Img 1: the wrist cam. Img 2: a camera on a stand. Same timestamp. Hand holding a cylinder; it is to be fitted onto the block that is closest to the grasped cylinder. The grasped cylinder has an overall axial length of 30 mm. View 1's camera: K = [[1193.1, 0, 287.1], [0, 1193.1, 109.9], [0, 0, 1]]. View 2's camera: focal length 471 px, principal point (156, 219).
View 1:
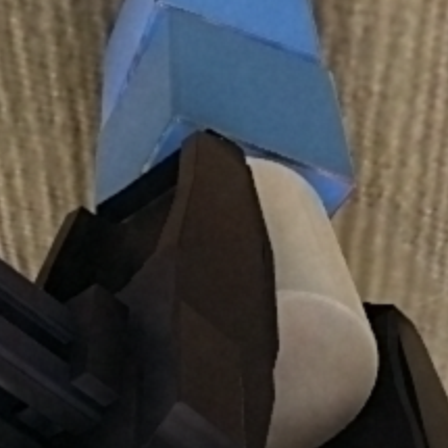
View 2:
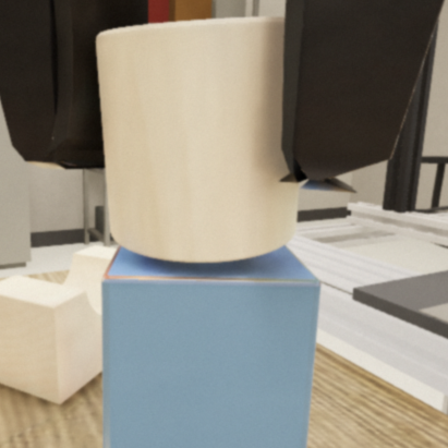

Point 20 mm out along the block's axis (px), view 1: (229, 320)
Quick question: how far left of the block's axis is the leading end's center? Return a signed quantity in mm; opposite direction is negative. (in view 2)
1
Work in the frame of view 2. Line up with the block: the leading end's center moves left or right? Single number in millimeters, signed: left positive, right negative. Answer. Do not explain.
-1
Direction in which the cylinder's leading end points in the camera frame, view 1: [-0.20, -0.51, 0.84]
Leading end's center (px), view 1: (228, 240)
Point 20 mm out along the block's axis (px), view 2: (209, 125)
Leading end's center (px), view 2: (201, 226)
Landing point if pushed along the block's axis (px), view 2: (200, 250)
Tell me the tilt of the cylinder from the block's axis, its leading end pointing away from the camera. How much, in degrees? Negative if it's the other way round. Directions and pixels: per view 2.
8
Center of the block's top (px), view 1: (222, 221)
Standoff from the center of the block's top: 4 mm
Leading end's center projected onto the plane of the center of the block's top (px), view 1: (226, 222)
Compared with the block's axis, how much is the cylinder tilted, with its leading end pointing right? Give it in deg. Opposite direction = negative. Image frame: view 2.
3
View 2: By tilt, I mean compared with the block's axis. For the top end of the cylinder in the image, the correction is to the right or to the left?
right
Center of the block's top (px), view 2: (204, 250)
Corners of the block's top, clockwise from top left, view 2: (122, 229), (276, 232), (326, 282), (100, 276)
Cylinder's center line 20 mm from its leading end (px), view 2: (199, 99)
